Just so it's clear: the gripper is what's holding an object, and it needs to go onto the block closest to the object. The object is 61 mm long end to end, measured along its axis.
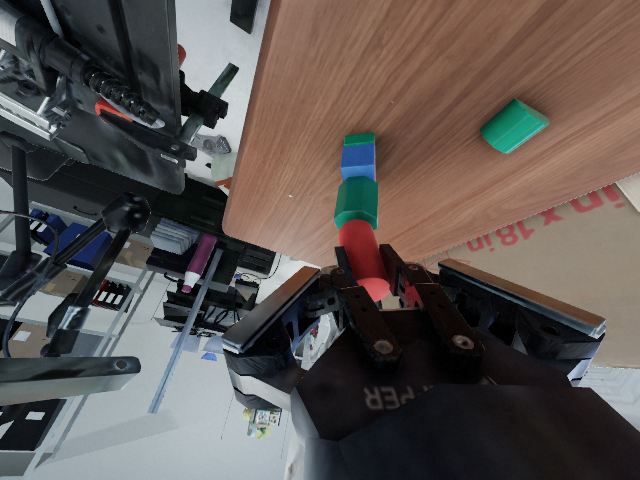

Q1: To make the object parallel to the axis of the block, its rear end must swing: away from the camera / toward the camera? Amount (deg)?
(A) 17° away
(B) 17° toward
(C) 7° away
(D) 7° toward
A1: A

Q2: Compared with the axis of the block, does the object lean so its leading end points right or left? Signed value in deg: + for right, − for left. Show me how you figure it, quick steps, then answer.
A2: Leading end at (355, 232)
50 mm back along its center line: (365, 278)
If it were straight, that would be at (350, 288)
The difference has a component of 13.3 px right
At about 1.39 px/mm, that's 13.3 / 1.39 = 9.6 mm
Its rear end leans asin(9.6 / 50) = 11° that way, so its leading end points left
So: -11
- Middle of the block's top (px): (355, 224)
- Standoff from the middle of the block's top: 9.1 mm
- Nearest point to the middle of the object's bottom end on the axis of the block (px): (355, 232)
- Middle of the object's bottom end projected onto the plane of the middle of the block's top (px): (356, 224)
